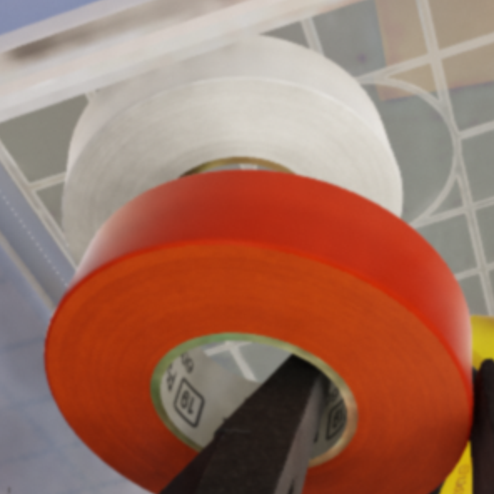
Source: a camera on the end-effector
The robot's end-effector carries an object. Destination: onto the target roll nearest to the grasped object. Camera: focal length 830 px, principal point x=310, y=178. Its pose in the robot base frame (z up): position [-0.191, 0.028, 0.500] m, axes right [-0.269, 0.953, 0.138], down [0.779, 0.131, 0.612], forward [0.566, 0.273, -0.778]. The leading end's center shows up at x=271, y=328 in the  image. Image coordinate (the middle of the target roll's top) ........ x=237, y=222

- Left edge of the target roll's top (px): x=63, y=244
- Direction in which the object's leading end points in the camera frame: [0.14, -0.58, 0.80]
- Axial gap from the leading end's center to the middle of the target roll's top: 30.3 mm
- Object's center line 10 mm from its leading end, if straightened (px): x=277, y=370
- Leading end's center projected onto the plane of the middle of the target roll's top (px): x=257, y=223
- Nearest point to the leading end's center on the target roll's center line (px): x=248, y=328
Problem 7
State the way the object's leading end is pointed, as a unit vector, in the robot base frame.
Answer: [-0.04, 0.27, -0.96]
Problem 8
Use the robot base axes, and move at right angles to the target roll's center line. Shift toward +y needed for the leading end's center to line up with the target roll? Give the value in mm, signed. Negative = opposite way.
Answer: -4.4
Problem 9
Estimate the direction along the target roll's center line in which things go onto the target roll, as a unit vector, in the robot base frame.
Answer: [0.00, 0.00, -1.00]
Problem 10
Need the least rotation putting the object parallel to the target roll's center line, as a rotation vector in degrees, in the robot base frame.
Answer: [-16, -2, 0]
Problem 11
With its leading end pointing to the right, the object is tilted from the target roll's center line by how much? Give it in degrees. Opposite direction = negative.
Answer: +16
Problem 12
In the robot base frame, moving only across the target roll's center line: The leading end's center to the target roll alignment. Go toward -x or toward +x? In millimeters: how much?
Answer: +x, 0.5 mm
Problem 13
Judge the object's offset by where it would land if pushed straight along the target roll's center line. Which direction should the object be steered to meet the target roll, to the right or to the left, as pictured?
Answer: It should be steered to the left.
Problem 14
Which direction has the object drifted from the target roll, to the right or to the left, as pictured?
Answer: It has drifted to the right.
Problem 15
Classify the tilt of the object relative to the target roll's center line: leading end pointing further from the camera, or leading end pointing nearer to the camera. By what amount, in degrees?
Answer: Further, 3°
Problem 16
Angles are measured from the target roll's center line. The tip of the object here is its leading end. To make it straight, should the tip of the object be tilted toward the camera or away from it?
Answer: The tip should be tilted 3° toward the camera.
